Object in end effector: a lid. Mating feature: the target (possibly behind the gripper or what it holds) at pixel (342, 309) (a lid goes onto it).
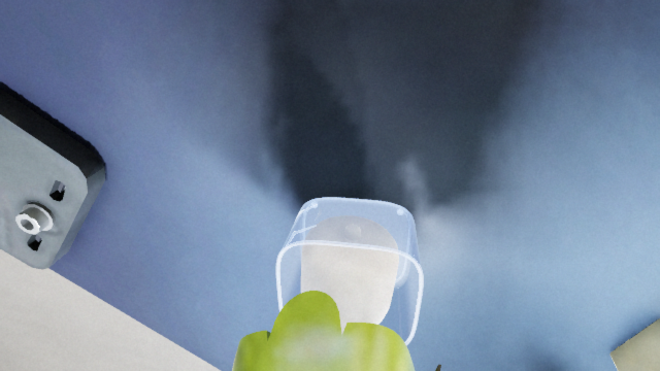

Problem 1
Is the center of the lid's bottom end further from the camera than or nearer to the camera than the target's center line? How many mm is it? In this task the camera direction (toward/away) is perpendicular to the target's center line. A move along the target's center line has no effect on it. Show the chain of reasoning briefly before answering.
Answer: Leading end at (335, 340), target at (342, 309)
Gap along the axis ≈ 13.6 mm
Pushed straight on, it lands at (341, 303)
Its miss has a component of 5.3 px nearer to the camera
Scale that way ≈ 2.25 px/mm
Offset = 5.3 / 2.25 = 2.4 mm
So: Nearer, 2.4 mm
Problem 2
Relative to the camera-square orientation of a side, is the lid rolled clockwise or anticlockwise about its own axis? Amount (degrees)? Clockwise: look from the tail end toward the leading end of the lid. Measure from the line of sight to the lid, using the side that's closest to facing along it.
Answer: Anticlockwise, 18°
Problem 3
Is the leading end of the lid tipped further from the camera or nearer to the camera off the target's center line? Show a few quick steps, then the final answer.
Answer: If it were straight, the lid would be seen about 52° from end-on
It's seen about 60° from end-on
Its tail end leans 60 - 52 = 8° further from the camera, so its leading end points nearer to the camera
So: Nearer
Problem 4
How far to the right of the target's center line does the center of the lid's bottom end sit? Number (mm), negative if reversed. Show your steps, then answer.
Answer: Leading end at (335, 340), target at (342, 309)
Gap along the axis ≈ 13.6 mm
Pushed straight on, it lands at (341, 303)
Its miss has a component of 2.5 px to the left
Scale that way ≈ 3.19 px/mm
Offset = 2.5 / 3.19 = 0.8 mm
So: -0.8
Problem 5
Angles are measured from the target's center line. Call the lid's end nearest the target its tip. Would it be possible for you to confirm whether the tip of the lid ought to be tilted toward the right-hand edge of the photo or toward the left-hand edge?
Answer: It ought to be tilted toward the right-hand edge.
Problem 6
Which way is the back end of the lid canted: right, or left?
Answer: It's canted right.
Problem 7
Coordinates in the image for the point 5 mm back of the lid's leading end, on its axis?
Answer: (334, 357)
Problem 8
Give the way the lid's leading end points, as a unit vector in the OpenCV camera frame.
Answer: [0.08, -0.61, 0.79]
